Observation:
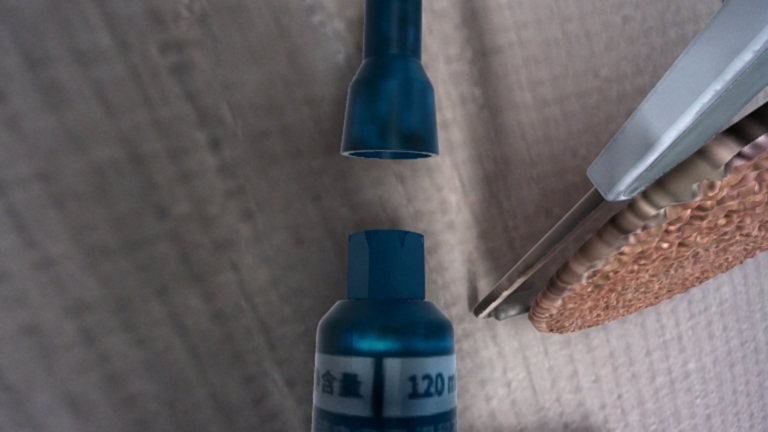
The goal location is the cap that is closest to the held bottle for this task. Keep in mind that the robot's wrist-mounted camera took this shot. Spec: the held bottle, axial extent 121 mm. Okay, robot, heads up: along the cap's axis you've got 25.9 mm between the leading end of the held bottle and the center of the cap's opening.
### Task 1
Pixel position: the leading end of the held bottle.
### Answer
[386, 237]
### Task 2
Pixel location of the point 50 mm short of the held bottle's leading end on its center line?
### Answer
[385, 410]
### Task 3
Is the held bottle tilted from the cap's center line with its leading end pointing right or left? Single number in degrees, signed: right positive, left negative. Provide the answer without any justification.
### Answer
-1
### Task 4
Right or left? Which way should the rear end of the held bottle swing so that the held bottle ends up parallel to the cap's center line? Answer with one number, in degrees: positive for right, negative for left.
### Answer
-1
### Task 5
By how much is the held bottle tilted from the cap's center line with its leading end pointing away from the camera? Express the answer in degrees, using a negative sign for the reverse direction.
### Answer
18
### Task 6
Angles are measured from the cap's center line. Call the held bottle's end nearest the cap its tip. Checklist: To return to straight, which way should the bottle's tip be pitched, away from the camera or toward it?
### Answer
The tip should be pitched 18° toward the camera.
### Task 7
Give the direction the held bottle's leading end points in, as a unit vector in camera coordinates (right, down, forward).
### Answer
[0.01, -0.97, 0.25]
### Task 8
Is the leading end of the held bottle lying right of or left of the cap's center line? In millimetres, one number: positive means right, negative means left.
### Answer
-0.4
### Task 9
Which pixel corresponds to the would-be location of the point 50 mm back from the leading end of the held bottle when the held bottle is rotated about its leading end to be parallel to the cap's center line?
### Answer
[383, 390]
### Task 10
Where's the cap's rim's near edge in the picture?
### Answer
[390, 151]
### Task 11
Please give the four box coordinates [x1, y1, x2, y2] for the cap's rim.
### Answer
[348, 151, 431, 158]
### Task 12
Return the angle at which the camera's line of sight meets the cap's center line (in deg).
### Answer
85 deg
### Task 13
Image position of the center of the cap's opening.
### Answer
[389, 155]
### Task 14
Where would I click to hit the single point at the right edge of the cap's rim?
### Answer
[431, 156]
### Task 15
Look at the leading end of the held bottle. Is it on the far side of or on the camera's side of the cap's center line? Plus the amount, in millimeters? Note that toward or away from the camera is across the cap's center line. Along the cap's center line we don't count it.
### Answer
Hard to tell from this view: somewhere between 12.0 mm to the camera's side and 3.0 mm to the far side. I'd look again from closer, or from another side.
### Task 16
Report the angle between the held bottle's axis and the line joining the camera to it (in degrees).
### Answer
78 deg
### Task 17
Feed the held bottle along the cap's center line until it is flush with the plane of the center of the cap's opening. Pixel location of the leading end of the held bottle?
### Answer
[388, 155]
